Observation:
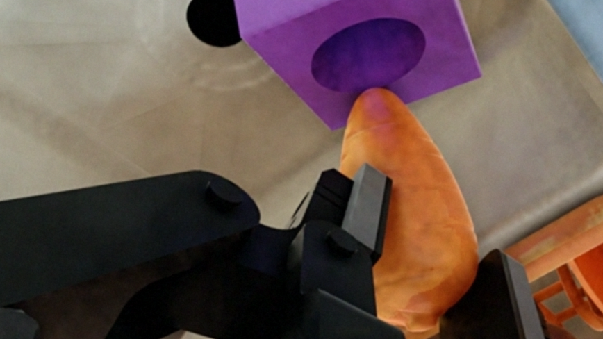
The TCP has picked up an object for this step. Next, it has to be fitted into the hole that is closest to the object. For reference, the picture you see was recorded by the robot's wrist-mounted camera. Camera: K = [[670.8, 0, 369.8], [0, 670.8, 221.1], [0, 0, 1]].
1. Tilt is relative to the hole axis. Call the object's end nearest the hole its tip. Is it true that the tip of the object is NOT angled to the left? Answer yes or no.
yes
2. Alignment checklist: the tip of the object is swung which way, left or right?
right
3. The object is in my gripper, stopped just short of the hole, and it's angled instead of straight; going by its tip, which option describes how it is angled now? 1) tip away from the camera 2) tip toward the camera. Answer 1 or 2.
2
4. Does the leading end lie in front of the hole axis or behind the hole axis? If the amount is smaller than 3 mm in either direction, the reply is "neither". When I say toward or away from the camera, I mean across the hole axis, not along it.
Behind
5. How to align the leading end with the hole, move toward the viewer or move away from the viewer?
Toward
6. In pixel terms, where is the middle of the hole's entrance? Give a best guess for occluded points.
[369, 58]
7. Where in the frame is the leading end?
[374, 91]
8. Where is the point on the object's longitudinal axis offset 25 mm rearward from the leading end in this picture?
[394, 186]
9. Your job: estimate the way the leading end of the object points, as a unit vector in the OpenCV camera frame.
[-0.19, -0.94, 0.27]
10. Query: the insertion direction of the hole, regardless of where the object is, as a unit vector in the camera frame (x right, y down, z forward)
[-0.21, -0.92, 0.34]
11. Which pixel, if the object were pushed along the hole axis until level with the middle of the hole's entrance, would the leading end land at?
[374, 90]
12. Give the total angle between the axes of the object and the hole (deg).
4
